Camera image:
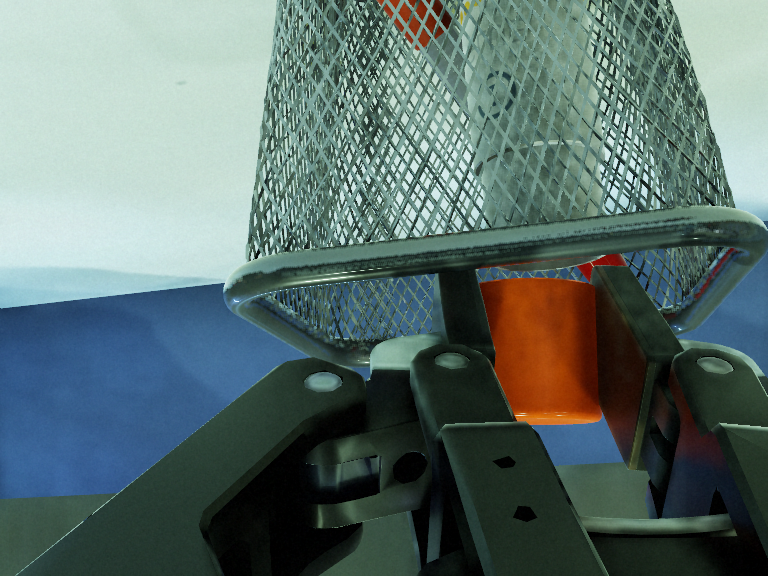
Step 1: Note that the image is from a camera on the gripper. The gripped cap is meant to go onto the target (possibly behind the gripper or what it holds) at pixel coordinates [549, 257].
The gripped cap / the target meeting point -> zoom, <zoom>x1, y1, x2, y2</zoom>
<zoom>380, 190, 660, 470</zoom>
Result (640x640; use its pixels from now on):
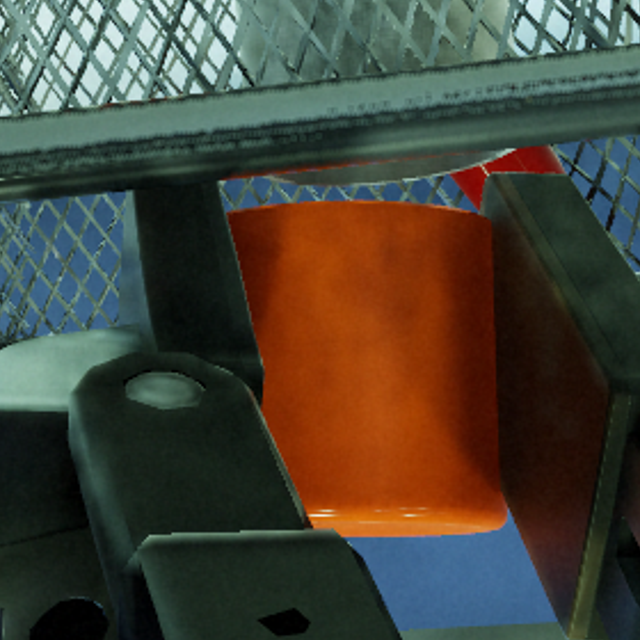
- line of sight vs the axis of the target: 76 degrees
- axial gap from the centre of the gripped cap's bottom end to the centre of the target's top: 7 mm
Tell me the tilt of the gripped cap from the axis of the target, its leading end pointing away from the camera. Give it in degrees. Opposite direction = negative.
-1
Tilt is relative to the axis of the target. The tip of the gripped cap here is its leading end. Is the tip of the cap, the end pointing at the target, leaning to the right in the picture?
Yes
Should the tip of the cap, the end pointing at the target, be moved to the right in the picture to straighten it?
No
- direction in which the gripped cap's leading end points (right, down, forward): [0.01, -0.98, 0.20]
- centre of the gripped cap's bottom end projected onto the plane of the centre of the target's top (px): (328, 153)
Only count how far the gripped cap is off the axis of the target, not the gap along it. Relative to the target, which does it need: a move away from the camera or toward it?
away
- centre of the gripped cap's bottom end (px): (336, 232)
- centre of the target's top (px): (386, 153)
